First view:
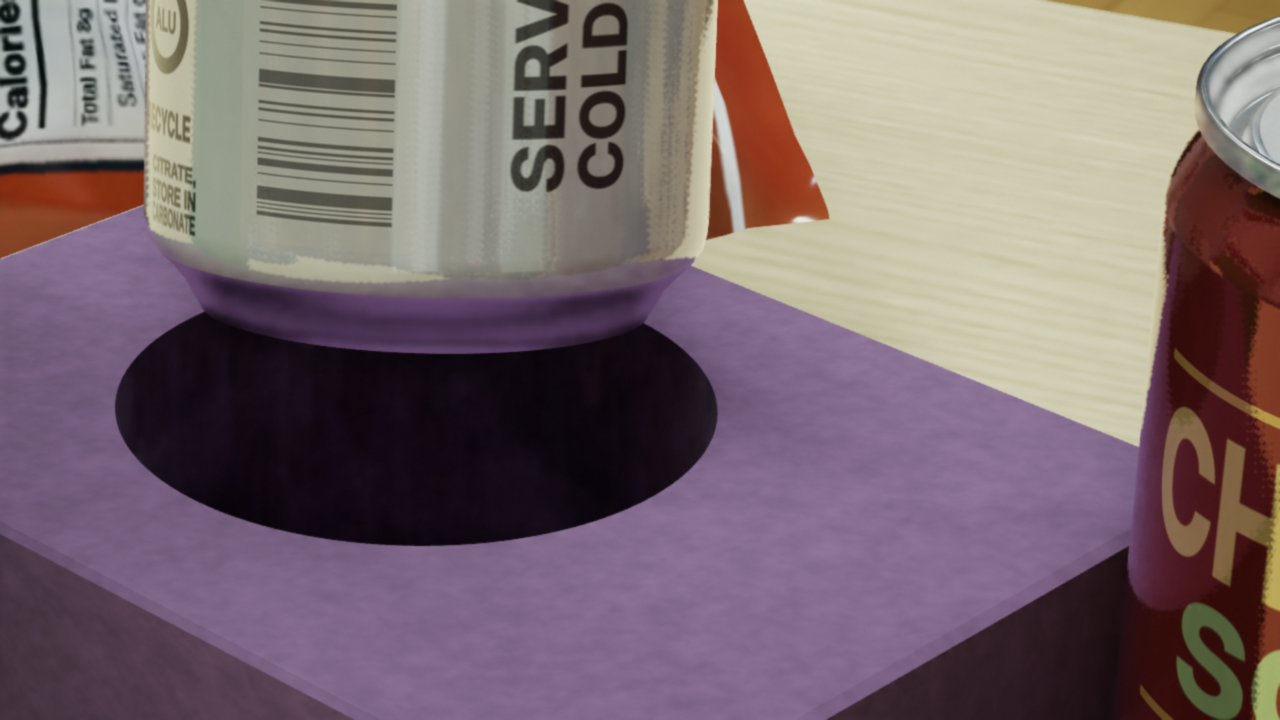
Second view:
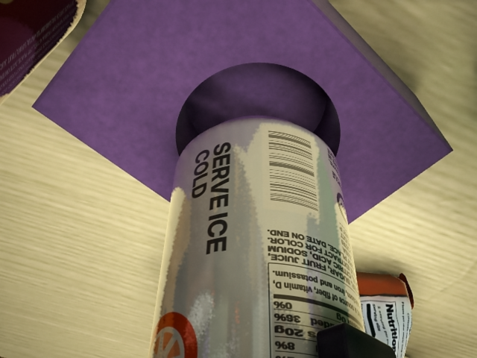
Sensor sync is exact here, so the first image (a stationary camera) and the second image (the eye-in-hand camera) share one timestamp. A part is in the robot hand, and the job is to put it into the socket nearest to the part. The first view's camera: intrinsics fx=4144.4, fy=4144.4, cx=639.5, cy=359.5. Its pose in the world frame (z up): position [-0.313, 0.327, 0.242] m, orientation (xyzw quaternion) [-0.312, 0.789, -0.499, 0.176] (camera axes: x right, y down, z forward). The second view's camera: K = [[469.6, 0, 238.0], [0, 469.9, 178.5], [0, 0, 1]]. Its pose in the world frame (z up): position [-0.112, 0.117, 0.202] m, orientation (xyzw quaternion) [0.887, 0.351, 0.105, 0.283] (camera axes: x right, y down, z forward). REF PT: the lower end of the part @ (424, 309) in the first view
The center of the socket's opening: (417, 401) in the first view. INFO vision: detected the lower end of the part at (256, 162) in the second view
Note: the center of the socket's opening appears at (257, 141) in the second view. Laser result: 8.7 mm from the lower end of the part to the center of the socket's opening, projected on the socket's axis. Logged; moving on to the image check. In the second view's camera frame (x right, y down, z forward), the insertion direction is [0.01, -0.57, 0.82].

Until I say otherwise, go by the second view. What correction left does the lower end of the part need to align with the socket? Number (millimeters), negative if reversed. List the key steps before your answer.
Leading end at (256, 162), socket at (257, 141)
Gap along the axis ≈ 8.7 mm
Pushed straight in, it lands at (256, 149)
Its miss has a component of 1.9 px left
Scale that way ≈ 2.64 px/mm
Offset = 1.9 / 2.64 = 0.7 mm
=> -0.7

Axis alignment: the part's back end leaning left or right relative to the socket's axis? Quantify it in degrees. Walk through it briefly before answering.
Leading end at (256, 162)
50 mm back along its center line: (257, 286)
If it were straight, that would be at (259, 260)
The difference has a component of 3.6 px left
At about 3.48 px/mm, that's 3.6 / 3.48 = 1.0 mm
Its back end leans asin(1.0 / 50) = 1° that way, so its leading end points right
=> 1° left

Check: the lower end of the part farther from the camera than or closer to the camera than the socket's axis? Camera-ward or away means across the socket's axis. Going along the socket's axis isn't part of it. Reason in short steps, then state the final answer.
The second view: leading end at (256, 162), socket at (257, 141)
The first view: leading end at (424, 309), socket at (417, 401)
Let g be the gap along the axis, d the offset away from the second view's camera, and s the offset to the right in the second view
s ≈ -0.7 mm
In the second view it looks 7.6 mm out along the axis: 0.51 g + 0.86 d = 7.6
In the first view it looks 9.4 mm out along the axis: 0.89 g + 0.45 d - 0.01 s = 9.4
Solving: g = 8.7 mm, d = 3.7 mm
=> farther

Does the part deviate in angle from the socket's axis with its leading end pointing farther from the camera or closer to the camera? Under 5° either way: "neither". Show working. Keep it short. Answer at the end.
If it were straight, the part would be seen about 33° from end-on
It's seen about 47° from end-on
Its back end leans 47 - 33 = 14° farther from the camera, so its leading end points closer to the camera
=> closer
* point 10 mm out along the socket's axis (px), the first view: (418, 313)
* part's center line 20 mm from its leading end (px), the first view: (429, 116)
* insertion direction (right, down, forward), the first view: [-0.03, 0.90, 0.44]
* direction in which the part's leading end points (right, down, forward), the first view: [-0.04, 0.98, 0.21]
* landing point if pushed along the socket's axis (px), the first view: (423, 385)

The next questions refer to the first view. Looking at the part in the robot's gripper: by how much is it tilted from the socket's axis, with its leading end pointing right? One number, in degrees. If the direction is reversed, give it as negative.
-1

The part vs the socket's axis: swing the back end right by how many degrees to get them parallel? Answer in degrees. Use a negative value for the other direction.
-1
